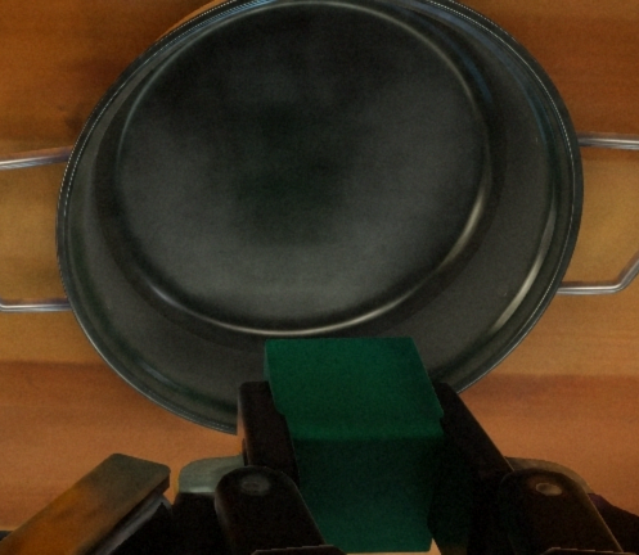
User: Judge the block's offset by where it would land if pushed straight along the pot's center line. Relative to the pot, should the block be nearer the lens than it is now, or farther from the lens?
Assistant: Nearer
